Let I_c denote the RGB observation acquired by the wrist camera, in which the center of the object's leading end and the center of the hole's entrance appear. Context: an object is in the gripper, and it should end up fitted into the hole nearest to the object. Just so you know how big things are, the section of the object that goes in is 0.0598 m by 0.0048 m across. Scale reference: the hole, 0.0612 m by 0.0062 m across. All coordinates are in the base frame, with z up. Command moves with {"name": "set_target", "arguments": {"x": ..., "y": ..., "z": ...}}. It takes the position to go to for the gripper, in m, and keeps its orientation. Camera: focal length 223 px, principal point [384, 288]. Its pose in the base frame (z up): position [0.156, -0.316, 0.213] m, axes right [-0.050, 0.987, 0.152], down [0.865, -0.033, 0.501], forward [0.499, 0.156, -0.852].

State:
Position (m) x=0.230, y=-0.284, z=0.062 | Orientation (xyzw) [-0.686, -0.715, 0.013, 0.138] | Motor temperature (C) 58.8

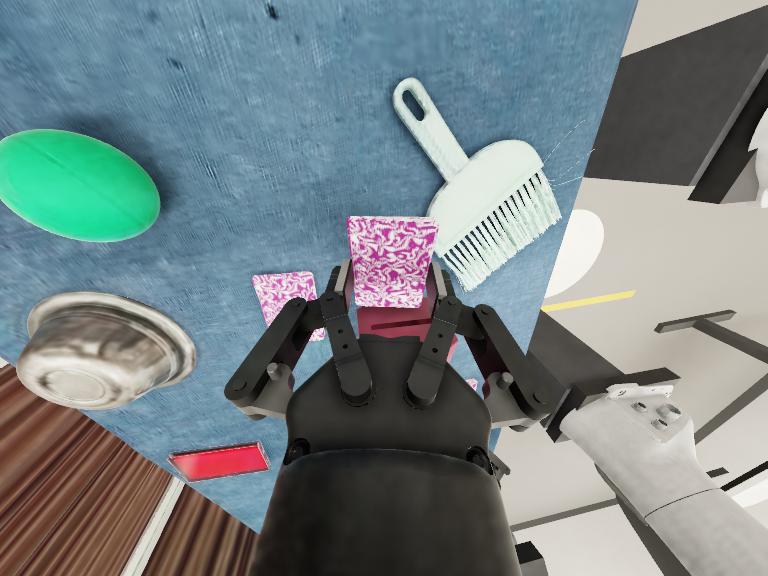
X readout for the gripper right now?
0.230
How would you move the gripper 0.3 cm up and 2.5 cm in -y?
{"name": "set_target", "arguments": {"x": 0.230, "y": -0.309, "z": 0.065}}
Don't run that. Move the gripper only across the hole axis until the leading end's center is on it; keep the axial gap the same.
{"name": "set_target", "arguments": {"x": 0.232, "y": -0.271, "z": 0.077}}
